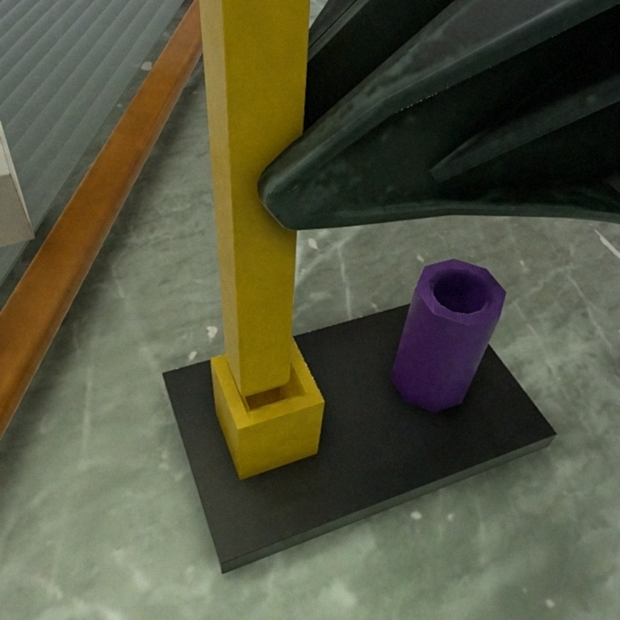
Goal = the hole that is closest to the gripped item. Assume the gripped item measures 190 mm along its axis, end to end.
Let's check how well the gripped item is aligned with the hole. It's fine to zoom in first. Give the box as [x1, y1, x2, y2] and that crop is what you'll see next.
[170, 240, 400, 470]
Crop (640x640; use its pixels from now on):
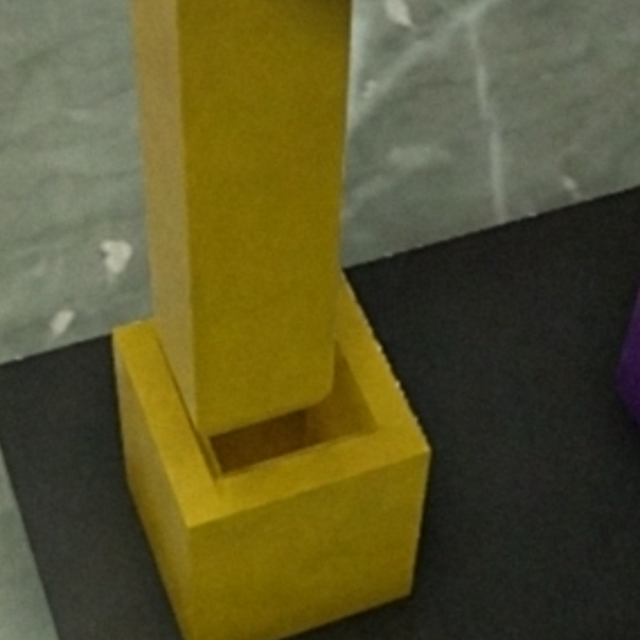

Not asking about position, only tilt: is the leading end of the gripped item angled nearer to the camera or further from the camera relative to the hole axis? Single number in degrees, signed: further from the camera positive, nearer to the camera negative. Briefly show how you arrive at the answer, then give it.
Leading end at [242, 375]
30 mm back along its center line: [240, 175]
If it were straight, that would be at [240, 176]
The difference has a component of 1.8 px further from the camera
At about 8.37 px/mm, that's 1.8 / 8.37 = 0.2 mm
Its top leans asin(0.2 / 30) = 0° that way
Answer: 0

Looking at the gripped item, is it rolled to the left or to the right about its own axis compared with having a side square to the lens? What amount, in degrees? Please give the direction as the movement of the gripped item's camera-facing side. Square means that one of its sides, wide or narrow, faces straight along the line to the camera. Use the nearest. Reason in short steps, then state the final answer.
Across its leading end, its midline runs from [180, 393] to [302, 357]
Square to the camera, that would run from [177, 376] to [306, 374]
So it's rolled about 19° to the right
Answer: 19 degrees right

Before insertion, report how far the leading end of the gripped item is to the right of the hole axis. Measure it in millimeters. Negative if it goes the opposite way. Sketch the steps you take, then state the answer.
Leading end at [242, 375], hole at [267, 387]
Gap along the axis ≈ 4.3 mm
Pushed straight in, it lands at [242, 399]
Its miss has a component of 25.2 px to the left
Scale that way ≈ 9.69 px/mm
Offset = 25.2 / 9.69 = 2.6 mm
Answer: -2.6

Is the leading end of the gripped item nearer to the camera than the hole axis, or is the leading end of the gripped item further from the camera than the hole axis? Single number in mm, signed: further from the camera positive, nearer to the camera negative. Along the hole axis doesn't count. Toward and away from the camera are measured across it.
-1.5

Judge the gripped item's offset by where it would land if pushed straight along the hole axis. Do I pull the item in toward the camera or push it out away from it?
Push it out away from the camera, 1.5 mm.

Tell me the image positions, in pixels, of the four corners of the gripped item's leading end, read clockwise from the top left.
[161, 344], [280, 310], [325, 406], [201, 444]

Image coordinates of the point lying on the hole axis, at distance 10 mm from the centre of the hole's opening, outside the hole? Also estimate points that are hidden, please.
[268, 329]

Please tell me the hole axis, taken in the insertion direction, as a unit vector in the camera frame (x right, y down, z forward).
[-0.06, 0.66, 0.74]
